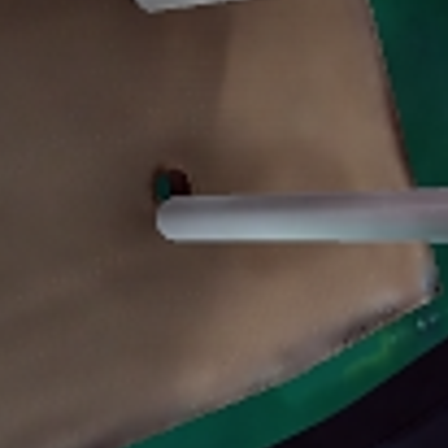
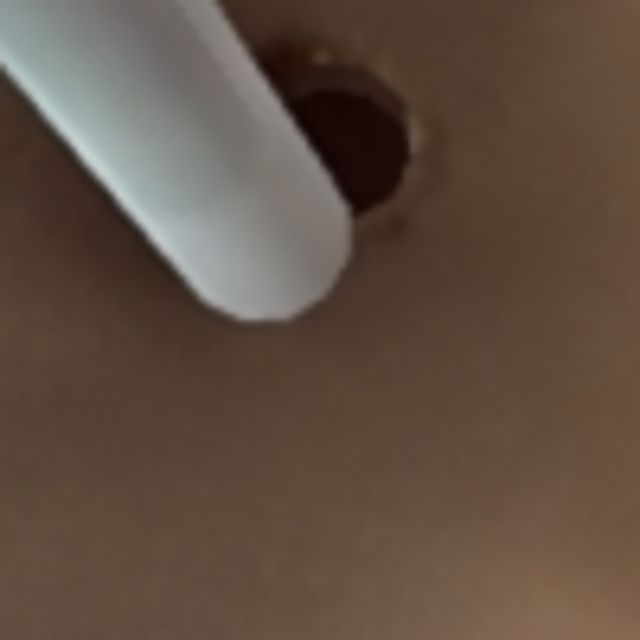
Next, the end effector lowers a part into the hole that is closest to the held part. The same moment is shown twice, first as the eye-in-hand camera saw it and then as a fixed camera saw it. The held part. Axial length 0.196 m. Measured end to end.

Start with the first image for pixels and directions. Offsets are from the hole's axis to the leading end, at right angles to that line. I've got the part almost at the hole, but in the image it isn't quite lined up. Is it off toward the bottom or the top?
bottom

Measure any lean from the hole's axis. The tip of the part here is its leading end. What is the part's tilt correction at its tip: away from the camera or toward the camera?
The tip needs 7.1° toward the camera.

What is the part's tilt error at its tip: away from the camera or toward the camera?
The tip is off by 7.1° away from the camera.

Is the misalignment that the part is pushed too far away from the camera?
No

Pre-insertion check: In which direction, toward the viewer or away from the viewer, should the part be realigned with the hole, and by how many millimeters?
Away from the viewer, 1 mm

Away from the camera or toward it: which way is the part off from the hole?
toward
